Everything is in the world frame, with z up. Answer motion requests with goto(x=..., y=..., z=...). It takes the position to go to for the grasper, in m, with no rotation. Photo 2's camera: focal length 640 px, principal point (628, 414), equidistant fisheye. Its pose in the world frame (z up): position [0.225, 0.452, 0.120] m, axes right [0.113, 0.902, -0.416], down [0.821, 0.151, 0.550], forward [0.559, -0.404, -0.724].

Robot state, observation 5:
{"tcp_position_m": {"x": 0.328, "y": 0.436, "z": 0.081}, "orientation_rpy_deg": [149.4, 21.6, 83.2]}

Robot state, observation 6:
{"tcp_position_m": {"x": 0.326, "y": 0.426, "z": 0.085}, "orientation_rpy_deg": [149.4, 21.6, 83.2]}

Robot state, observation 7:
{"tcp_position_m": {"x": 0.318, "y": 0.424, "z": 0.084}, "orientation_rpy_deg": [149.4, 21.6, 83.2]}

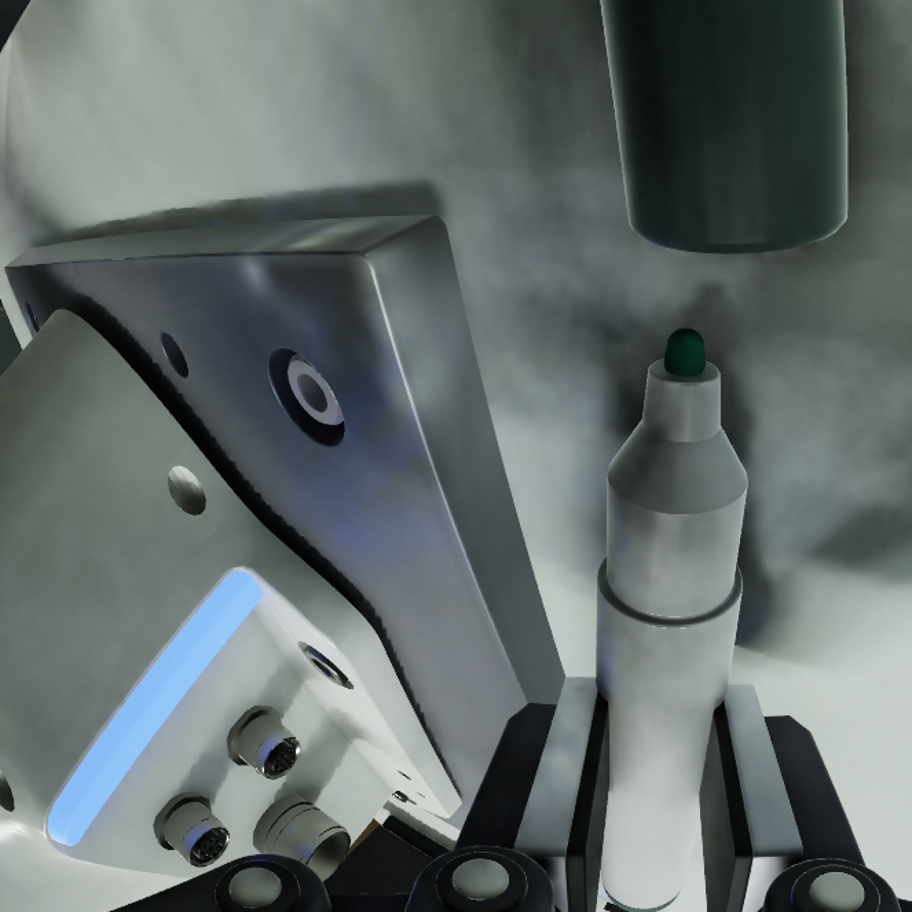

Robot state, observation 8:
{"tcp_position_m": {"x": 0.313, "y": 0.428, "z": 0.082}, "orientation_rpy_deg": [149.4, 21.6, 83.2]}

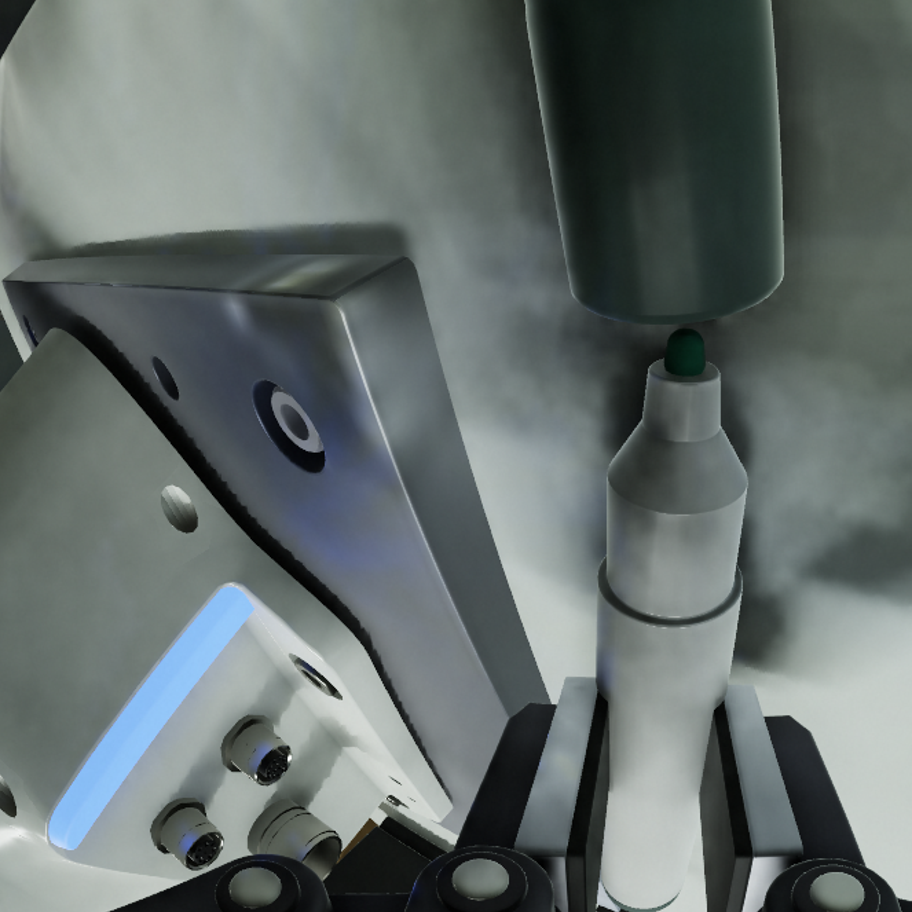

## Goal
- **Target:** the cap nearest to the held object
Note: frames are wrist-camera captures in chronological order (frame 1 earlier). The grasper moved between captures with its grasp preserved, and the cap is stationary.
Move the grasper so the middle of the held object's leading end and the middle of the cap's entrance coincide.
goto(x=0.305, y=0.430, z=0.089)
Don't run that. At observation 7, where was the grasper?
{"x": 0.318, "y": 0.424, "z": 0.084}
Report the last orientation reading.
[149.4, 21.6, 83.2]
